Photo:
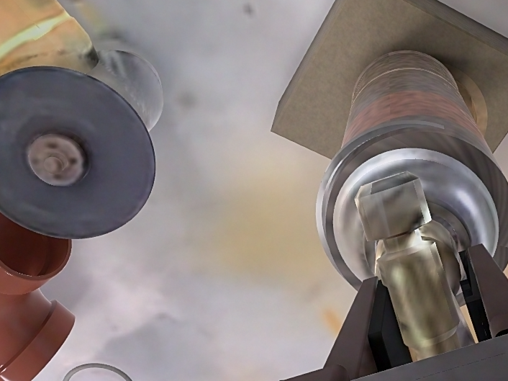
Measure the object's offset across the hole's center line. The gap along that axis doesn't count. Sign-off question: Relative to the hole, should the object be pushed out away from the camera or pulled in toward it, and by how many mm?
Out away from the camera, 18 mm
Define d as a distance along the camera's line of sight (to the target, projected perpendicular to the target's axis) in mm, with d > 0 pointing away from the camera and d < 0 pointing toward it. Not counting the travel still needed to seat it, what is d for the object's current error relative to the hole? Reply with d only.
-18
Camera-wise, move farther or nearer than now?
Farther
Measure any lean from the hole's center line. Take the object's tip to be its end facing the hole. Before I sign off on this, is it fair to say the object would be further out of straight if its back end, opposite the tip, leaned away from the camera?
No
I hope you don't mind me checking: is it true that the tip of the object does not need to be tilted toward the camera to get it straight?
No
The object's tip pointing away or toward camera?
away
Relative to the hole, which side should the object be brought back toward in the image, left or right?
Right
